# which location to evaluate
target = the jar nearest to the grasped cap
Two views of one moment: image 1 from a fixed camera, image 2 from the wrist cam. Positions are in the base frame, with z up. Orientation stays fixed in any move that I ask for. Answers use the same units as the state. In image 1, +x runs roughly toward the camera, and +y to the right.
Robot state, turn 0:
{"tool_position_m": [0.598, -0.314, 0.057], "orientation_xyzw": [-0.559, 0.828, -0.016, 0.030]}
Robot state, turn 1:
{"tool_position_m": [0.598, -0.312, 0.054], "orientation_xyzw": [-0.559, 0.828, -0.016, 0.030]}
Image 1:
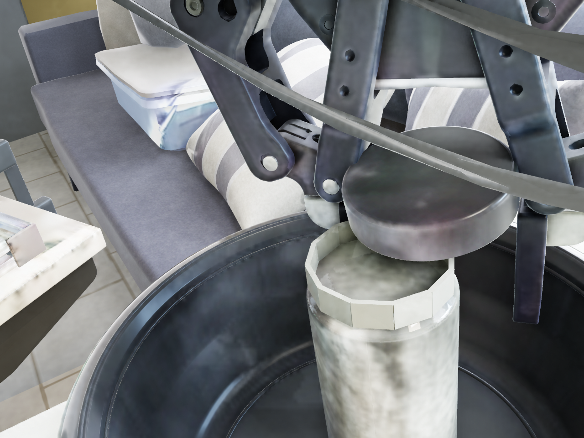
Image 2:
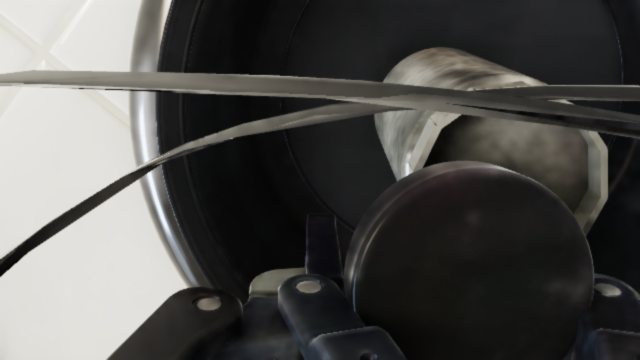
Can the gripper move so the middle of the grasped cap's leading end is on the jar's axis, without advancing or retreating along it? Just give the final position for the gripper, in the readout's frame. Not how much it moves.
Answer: [0.610, -0.328, 0.054]
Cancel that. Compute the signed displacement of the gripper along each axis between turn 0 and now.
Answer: [0.000, 0.002, -0.003]
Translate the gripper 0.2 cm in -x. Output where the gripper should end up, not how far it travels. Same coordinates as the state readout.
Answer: [0.596, -0.312, 0.054]
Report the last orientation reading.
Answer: [-0.559, 0.828, -0.016, 0.030]
